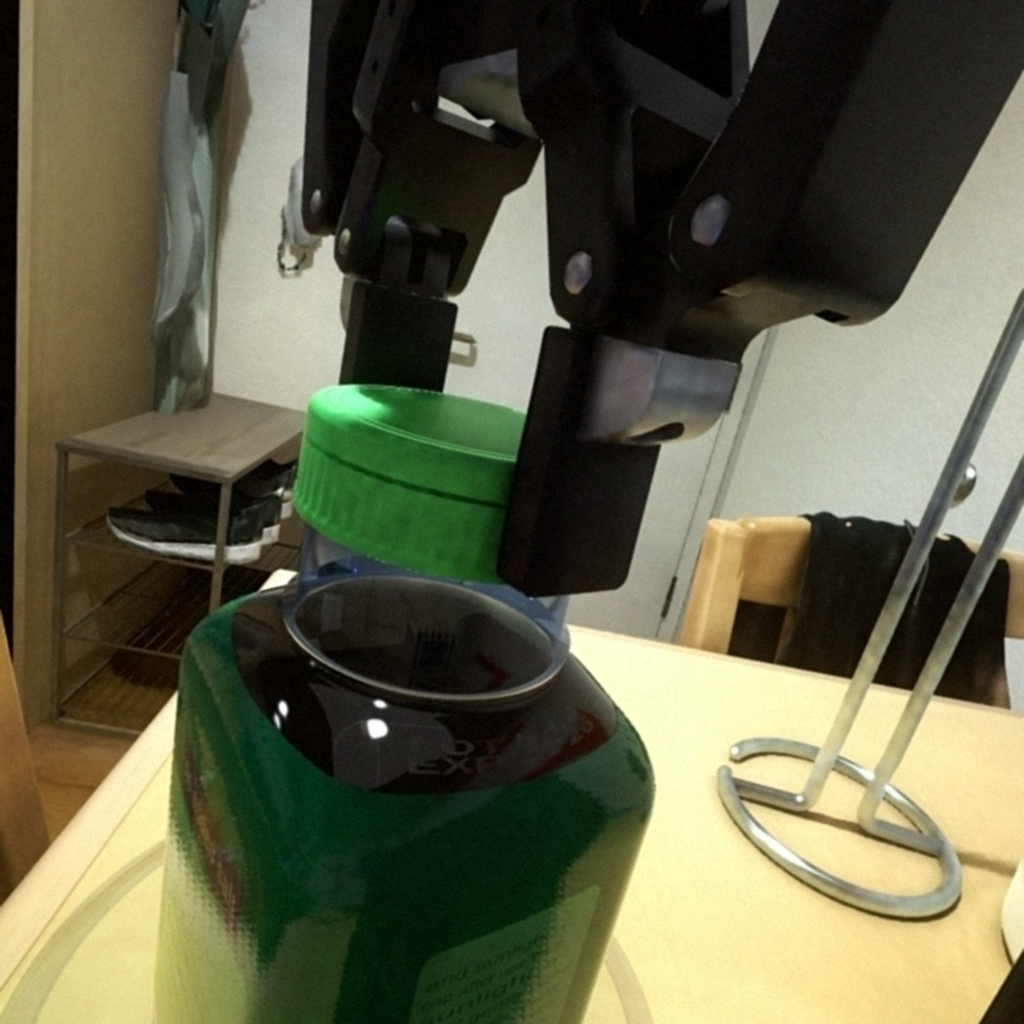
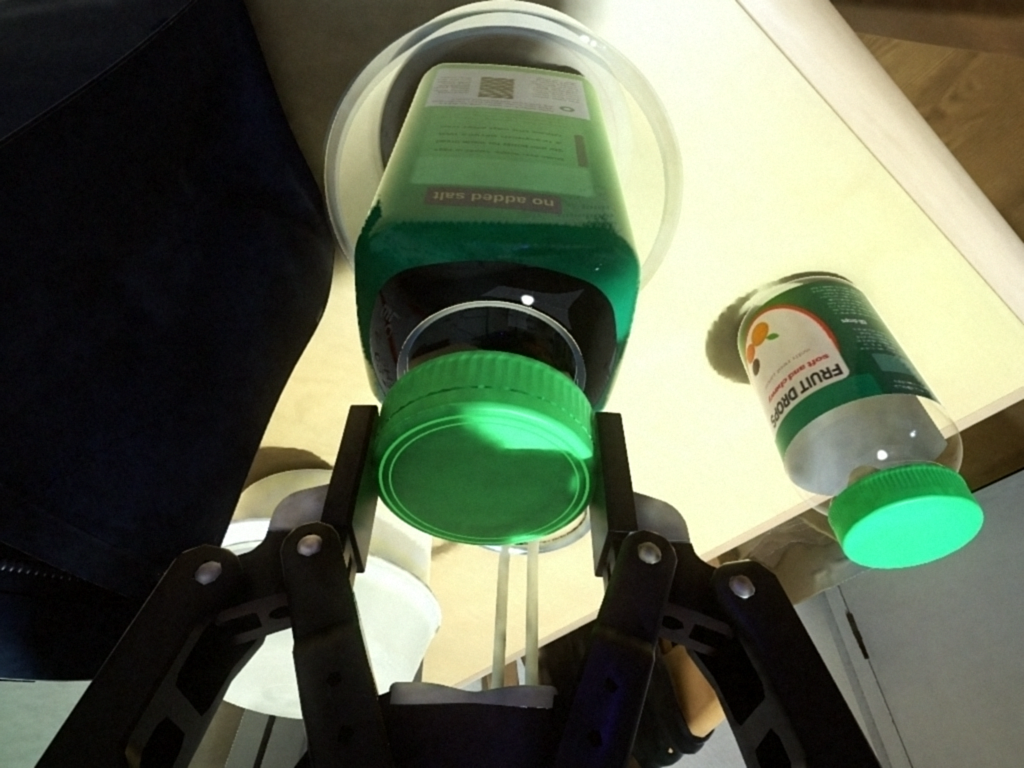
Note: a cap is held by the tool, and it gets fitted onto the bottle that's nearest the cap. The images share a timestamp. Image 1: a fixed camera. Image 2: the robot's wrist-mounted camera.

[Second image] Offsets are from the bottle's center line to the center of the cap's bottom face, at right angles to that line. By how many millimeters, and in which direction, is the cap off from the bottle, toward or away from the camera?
1.0 mm away from the camera
